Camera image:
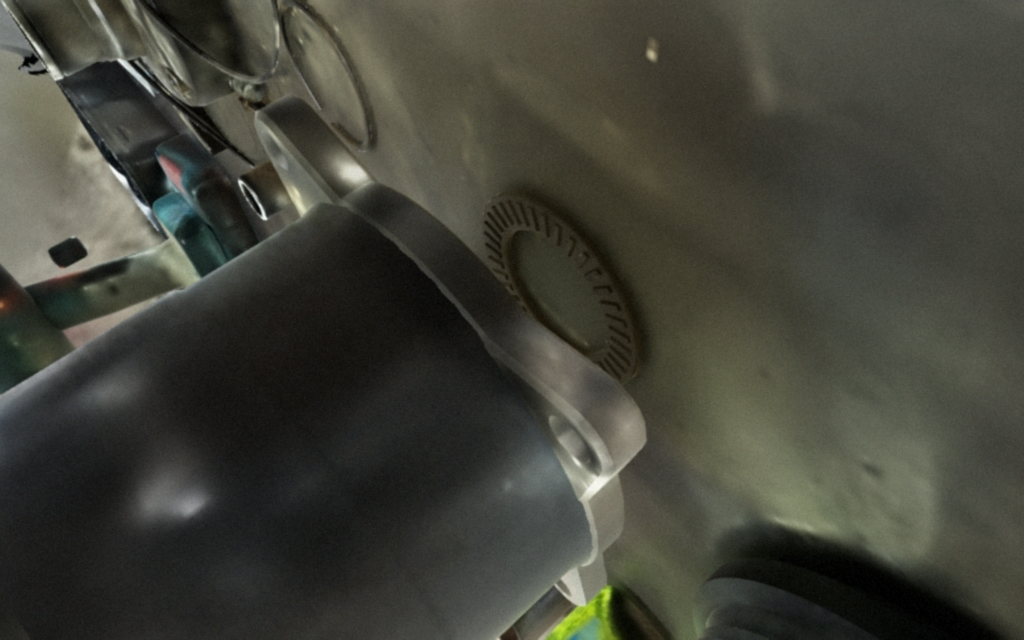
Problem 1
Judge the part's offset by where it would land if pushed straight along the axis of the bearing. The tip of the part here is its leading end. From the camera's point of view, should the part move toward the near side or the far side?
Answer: Toward the near side.
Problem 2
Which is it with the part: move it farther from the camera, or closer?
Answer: Move it closer to the camera, 3.0 mm.
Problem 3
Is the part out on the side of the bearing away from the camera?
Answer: Yes
